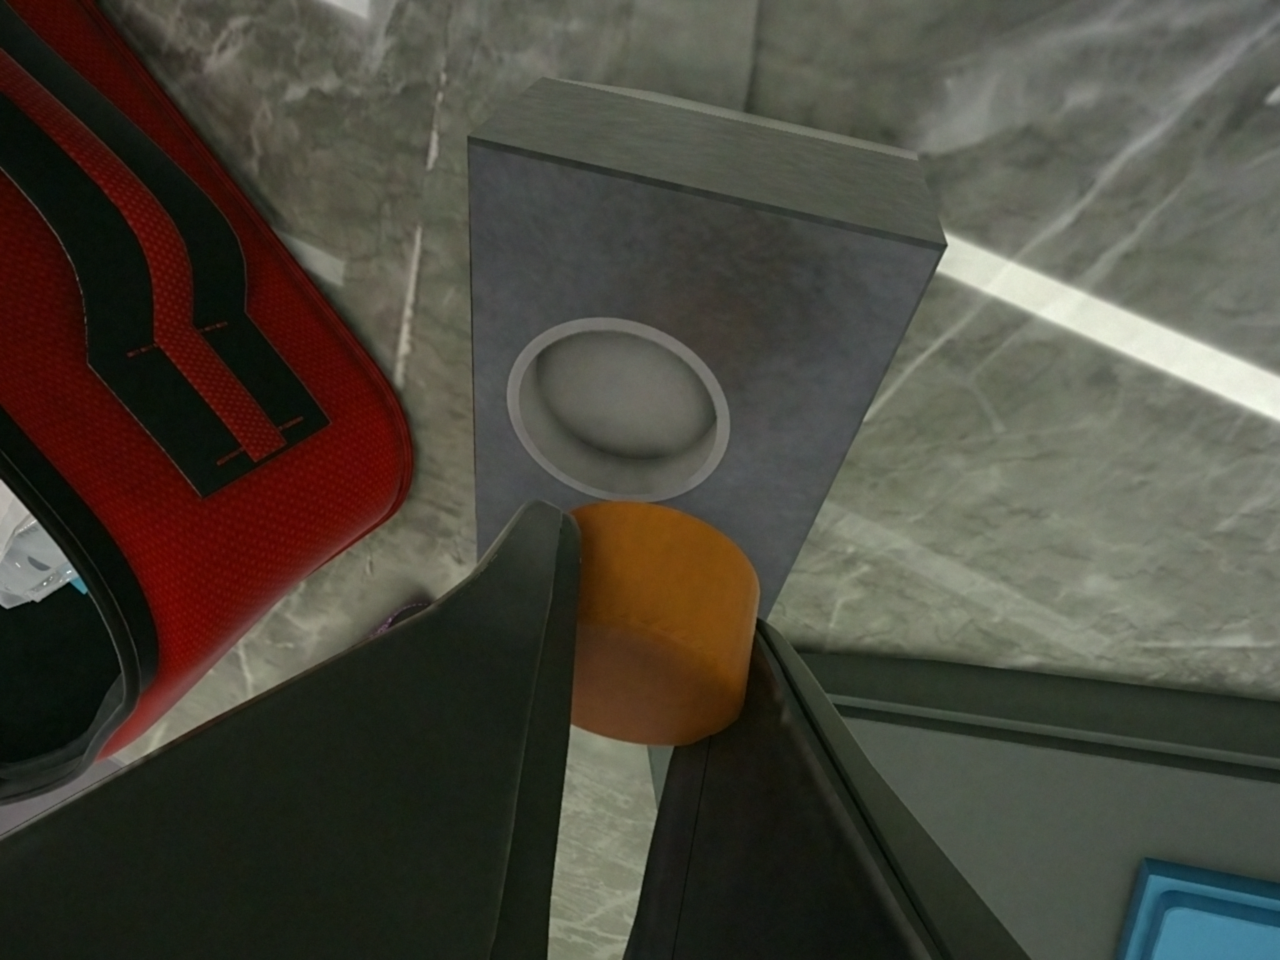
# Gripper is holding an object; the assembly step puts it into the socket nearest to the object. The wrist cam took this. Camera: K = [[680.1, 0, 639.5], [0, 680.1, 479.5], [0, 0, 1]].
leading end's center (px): (646, 580)
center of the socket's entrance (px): (616, 420)
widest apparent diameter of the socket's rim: 203 px
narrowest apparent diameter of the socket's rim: 158 px
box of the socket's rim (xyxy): [518, 329, 717, 494]
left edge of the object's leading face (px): (540, 546)
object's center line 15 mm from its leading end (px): (617, 686)
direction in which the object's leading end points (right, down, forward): [0.22, -0.68, 0.69]
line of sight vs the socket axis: 39 degrees
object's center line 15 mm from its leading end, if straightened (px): (622, 684)
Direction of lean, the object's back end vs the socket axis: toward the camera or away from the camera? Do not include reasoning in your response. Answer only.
away
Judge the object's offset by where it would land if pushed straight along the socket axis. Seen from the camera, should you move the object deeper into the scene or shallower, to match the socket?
Shallower
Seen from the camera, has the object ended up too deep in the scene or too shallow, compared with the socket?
Too deep
